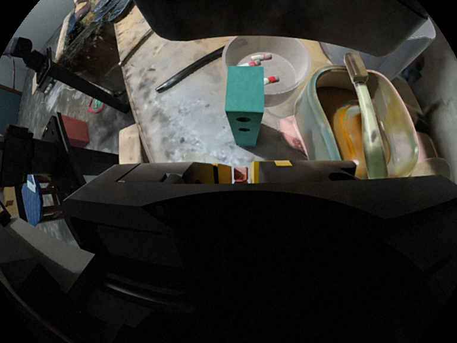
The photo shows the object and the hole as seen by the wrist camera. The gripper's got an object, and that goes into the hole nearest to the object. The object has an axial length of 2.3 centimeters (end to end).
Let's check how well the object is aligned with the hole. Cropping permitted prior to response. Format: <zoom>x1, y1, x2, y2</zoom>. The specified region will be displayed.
<zoom>200, 90, 310, 200</zoom>
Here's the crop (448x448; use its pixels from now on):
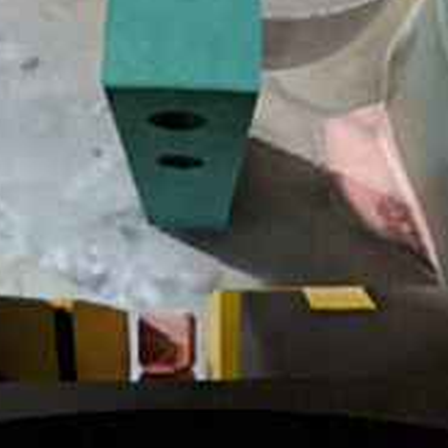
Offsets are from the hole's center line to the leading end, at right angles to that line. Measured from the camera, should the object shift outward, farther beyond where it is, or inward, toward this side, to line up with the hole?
Outward
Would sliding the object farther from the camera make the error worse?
No
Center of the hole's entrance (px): [177, 121]
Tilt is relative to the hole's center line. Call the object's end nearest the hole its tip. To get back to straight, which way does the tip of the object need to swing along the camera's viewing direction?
Away from the camera
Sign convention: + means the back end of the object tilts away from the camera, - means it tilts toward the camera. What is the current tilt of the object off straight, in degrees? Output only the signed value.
+6
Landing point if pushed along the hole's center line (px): [176, 117]
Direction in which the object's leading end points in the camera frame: [-0.02, -1.00, -0.08]
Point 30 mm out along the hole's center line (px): [166, 322]
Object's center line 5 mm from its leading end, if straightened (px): [164, 347]
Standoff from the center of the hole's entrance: 28.5 mm
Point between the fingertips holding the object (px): [168, 345]
